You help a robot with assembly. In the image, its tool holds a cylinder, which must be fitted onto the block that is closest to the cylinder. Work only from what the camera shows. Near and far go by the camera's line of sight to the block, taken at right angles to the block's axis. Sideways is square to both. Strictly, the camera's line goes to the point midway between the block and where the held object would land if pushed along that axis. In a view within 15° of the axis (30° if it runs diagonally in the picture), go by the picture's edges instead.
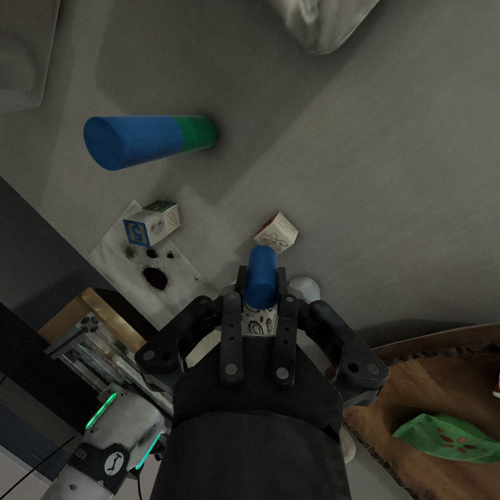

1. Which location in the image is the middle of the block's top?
(272, 241)

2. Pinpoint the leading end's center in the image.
(262, 257)

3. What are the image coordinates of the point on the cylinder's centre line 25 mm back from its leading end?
(261, 271)

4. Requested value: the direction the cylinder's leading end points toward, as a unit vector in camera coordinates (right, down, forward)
[0.06, -0.51, 0.86]

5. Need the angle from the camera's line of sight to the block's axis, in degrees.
31.3

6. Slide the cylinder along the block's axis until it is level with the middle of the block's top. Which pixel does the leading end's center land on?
(264, 253)

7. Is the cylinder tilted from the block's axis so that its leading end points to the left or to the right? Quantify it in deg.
14.5° left

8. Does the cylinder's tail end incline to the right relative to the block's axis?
Yes

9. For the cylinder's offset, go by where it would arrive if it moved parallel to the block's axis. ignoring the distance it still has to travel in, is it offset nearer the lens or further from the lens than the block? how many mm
further from the lens, 18.6 mm

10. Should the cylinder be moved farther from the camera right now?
No

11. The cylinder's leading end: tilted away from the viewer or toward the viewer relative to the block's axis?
Away

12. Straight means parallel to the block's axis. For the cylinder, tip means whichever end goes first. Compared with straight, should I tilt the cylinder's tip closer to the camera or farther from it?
Closer to the camera.
